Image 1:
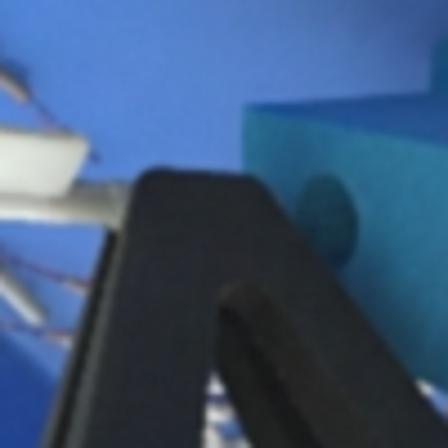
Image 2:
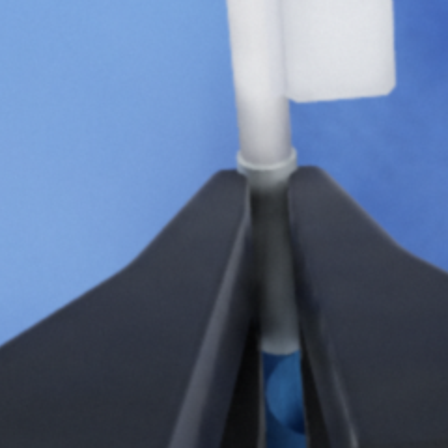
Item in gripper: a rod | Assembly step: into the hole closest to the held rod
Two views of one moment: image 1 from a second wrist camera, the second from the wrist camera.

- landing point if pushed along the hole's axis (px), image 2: (283, 365)
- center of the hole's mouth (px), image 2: (325, 389)
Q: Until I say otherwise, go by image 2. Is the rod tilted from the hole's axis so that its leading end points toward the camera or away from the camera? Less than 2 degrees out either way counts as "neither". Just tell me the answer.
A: toward
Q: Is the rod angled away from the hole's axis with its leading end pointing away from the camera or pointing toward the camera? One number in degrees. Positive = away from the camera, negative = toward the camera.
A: -12.8
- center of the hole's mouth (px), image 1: (325, 222)
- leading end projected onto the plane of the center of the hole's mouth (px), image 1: (298, 212)
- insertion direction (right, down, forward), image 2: [0.00, 0.71, 0.70]
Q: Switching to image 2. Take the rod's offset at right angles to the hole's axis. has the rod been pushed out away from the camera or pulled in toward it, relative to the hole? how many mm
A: pushed out away from the camera, 3.3 mm
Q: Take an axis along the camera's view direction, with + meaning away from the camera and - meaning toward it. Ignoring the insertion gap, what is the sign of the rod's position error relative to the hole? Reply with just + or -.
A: +
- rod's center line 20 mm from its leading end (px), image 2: (267, 154)
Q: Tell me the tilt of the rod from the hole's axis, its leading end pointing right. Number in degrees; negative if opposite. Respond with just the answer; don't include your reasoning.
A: 0.1
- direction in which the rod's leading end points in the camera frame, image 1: [0.89, 0.04, 0.45]
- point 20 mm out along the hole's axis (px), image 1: (172, 247)
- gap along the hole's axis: 3.6 mm
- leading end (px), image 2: (281, 340)
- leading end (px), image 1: (273, 216)
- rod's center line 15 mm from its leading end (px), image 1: (152, 206)
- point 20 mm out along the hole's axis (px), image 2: (317, 240)
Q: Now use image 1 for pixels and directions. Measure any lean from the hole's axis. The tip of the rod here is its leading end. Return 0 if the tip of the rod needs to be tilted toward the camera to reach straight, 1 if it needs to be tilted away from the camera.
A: 1
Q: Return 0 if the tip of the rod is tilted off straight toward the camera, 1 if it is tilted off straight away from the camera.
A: 0
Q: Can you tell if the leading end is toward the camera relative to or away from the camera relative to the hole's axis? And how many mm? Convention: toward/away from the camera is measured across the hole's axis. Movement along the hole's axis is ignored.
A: 4.8 mm away
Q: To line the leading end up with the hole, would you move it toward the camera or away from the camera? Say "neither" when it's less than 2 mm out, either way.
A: toward
